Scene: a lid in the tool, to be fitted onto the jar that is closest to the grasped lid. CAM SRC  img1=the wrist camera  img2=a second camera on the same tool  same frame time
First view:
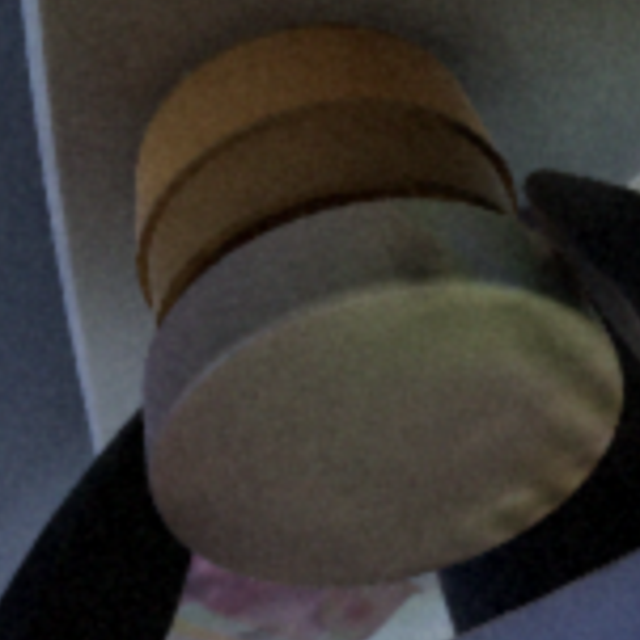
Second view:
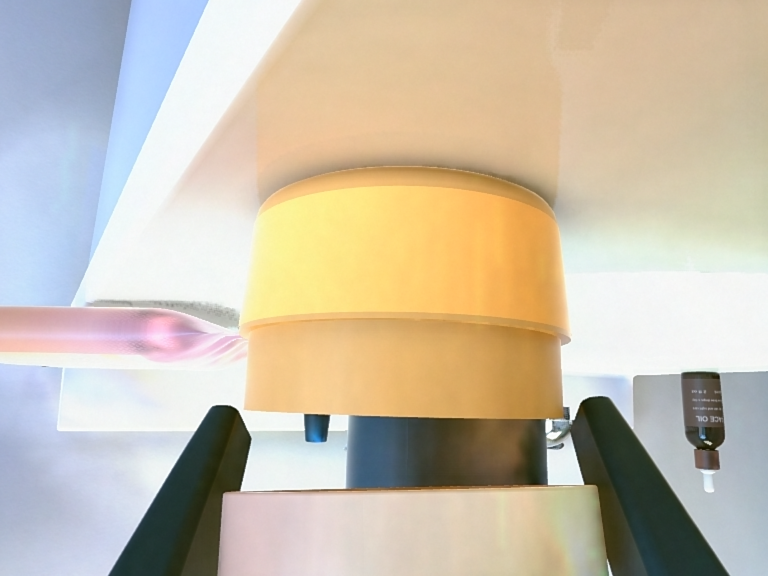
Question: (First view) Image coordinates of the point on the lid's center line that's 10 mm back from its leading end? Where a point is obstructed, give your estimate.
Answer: (385, 427)
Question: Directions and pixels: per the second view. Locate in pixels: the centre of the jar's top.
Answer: (401, 413)
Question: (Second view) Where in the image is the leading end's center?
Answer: (408, 488)
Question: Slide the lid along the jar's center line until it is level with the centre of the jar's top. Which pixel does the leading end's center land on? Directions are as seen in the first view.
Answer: (351, 307)
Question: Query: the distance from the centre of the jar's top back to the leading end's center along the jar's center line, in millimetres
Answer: 14.8
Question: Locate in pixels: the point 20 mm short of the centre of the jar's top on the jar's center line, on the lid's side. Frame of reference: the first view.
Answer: (376, 416)
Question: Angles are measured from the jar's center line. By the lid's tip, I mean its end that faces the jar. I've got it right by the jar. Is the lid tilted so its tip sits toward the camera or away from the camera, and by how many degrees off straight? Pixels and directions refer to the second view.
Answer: Tip away from the camera, 7.5°
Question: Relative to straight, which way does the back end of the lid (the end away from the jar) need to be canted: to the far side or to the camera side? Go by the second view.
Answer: Far side
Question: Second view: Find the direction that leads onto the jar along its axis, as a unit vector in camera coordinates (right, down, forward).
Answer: [0.02, -0.98, 0.20]
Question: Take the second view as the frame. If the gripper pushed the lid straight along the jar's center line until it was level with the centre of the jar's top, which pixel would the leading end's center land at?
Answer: (409, 413)
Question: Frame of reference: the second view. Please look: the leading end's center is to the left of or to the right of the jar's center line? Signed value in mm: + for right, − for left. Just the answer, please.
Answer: 1.6
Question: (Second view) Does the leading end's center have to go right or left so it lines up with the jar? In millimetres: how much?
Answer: 1.6 mm left
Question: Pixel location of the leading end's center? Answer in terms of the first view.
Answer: (371, 379)
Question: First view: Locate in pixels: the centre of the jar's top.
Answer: (349, 318)
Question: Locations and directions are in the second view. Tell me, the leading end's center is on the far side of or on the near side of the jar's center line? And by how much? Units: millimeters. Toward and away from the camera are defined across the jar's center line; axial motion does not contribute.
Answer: 2.4 mm to the near side
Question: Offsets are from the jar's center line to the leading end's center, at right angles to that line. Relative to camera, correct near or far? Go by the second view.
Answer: Far
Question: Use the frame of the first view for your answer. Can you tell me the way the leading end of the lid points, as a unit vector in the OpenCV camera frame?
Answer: [-0.25, -0.68, 0.69]
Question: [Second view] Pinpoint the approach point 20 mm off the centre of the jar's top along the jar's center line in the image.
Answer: (399, 513)
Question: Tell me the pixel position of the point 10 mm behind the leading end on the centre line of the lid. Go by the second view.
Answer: (409, 542)
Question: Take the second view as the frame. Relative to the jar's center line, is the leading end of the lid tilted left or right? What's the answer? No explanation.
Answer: left
